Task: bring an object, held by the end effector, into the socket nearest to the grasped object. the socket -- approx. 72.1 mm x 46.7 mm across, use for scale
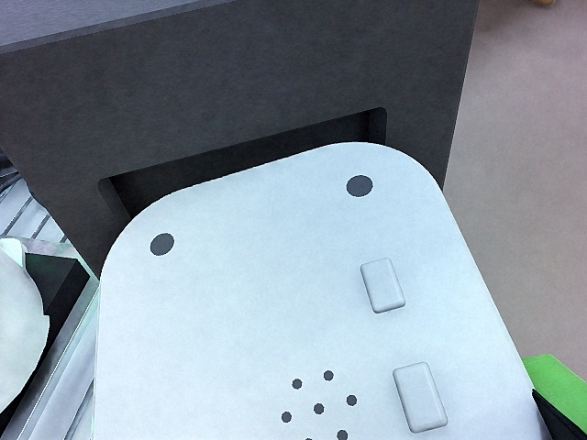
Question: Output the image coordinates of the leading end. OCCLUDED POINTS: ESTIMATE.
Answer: (274, 216)
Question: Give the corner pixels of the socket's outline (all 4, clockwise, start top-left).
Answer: (93, 181), (387, 104), (380, 226), (157, 289)
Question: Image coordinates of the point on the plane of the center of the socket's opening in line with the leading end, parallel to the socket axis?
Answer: (270, 204)
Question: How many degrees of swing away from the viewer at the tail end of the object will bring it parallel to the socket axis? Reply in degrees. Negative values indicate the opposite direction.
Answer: -5
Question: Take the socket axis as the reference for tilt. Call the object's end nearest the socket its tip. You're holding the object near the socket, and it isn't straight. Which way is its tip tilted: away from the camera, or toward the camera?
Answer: toward
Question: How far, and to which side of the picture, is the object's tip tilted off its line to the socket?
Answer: 6° to the right
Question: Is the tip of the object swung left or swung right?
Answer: It's swung right.
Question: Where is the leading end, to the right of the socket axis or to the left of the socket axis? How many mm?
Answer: 3.0 mm right
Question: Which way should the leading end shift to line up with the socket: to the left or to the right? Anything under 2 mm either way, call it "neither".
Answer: Left
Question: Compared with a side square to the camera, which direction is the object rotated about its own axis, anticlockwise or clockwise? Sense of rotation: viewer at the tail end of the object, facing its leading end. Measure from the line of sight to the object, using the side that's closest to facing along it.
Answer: Anticlockwise
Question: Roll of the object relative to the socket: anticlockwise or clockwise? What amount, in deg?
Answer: 9° anticlockwise
